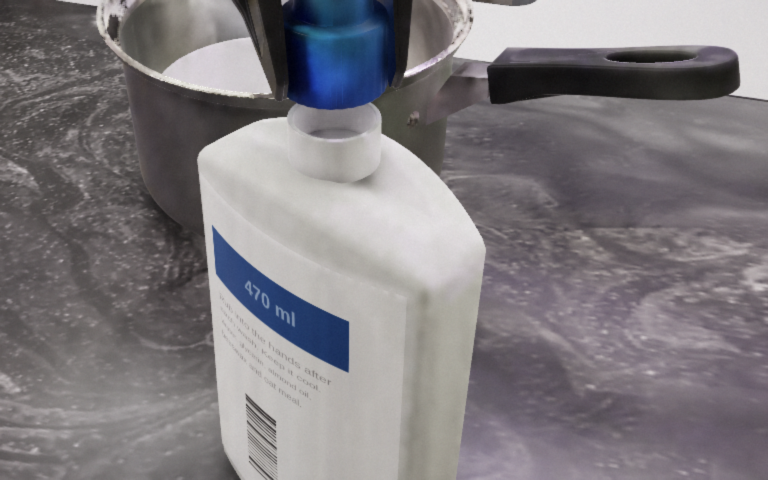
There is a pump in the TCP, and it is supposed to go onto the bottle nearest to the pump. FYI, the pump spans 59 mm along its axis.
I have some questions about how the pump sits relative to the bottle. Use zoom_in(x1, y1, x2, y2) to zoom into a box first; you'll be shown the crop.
zoom_in(190, 0, 440, 250)
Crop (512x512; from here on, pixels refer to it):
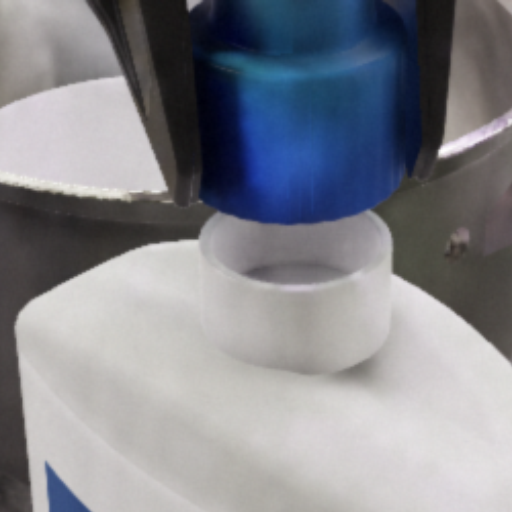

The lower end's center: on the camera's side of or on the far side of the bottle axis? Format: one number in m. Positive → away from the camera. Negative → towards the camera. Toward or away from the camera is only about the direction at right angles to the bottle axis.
0.0050

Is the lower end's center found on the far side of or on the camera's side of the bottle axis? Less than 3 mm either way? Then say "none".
far side

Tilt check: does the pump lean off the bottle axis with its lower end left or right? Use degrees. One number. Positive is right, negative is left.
0

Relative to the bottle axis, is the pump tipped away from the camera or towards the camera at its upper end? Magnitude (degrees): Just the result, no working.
0°
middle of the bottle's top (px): (295, 238)
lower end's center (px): (293, 172)
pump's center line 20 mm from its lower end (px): (292, 35)
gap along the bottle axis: 0.0074 m
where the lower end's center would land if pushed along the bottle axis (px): (293, 219)
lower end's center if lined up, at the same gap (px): (295, 190)
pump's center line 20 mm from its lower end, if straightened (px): (292, 36)
